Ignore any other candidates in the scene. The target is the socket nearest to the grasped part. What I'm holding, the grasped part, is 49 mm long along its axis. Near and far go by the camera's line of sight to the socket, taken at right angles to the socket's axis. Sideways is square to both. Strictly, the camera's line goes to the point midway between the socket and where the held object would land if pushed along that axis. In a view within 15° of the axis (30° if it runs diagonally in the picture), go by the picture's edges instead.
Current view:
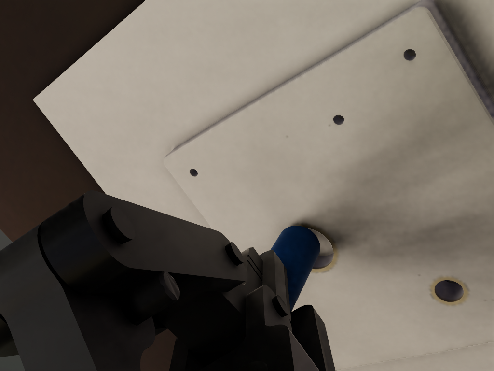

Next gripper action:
Swing the grasped part's back end 6.7 degrees away from the viewer, pivoting on its leading end. Move the grasped part 4 mm to the right and 2 mm away from the viewer. Then slide it straight in.
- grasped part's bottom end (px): (299, 244)
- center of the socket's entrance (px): (309, 249)
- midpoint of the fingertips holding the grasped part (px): (269, 311)
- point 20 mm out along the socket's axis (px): (289, 283)
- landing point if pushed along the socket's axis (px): (302, 239)
